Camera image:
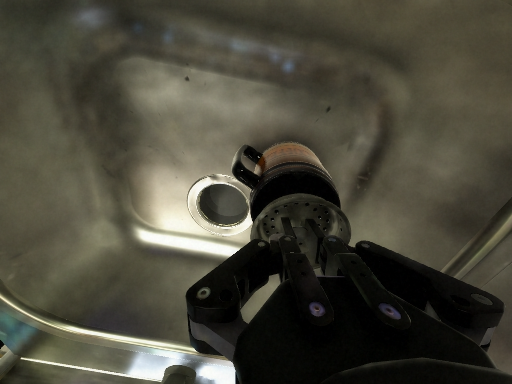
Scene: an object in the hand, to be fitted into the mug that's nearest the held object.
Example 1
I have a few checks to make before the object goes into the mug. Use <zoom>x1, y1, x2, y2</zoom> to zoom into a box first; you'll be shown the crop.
<zoom>210, 160, 360, 310</zoom>
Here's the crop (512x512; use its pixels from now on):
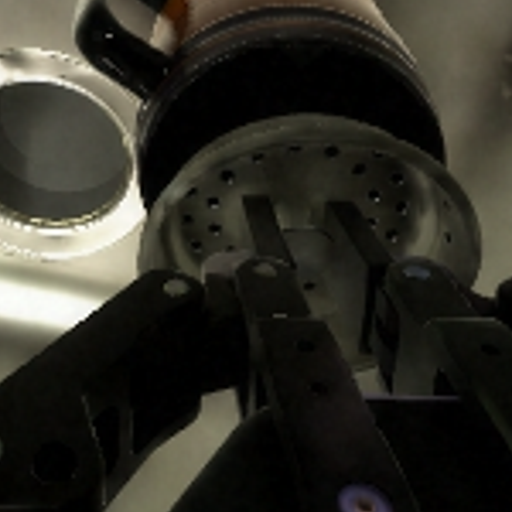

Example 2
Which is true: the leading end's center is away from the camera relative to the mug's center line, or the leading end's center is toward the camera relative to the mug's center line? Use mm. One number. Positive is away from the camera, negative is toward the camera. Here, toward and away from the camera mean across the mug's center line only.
+6

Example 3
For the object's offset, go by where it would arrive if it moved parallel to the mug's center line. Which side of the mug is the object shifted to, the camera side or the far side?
The far side, 6 mm.
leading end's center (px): (292, 211)
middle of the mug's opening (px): (289, 183)
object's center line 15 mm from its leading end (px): (300, 250)
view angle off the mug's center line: 35 degrees
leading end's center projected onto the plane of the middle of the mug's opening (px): (290, 201)
